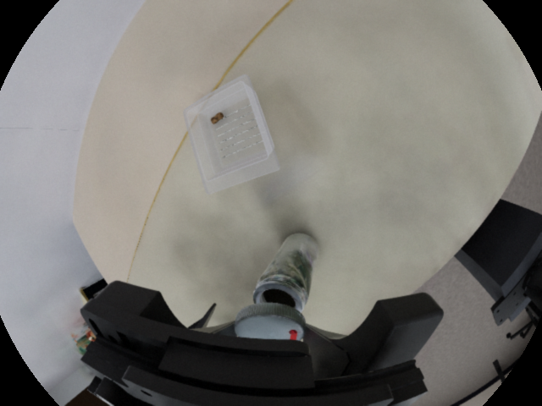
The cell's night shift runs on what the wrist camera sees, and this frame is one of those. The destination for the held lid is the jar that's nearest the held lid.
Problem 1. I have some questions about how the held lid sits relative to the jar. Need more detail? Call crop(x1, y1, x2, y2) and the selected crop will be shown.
crop(210, 270, 320, 380)
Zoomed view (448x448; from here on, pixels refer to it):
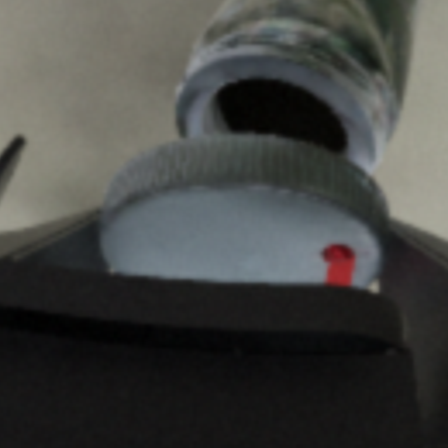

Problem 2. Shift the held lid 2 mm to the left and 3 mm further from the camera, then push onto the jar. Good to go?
Not yet. Swing the held lid's back end 17 deg to the left and 6 deg nearer to the camera, pivoting on its leading end. Then make that move, and slide it straight on.

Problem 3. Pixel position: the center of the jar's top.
[273, 138]

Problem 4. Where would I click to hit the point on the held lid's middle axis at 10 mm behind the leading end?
[242, 259]

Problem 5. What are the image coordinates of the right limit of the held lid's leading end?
[379, 233]

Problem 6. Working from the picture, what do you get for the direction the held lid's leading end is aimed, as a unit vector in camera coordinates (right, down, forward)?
[0.05, -0.39, 0.92]

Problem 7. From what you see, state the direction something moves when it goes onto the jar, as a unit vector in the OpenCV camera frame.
[0.31, -0.21, 0.93]

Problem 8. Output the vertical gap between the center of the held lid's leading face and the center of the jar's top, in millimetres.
25 mm

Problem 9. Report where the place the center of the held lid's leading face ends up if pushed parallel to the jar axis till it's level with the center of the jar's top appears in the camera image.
[283, 133]
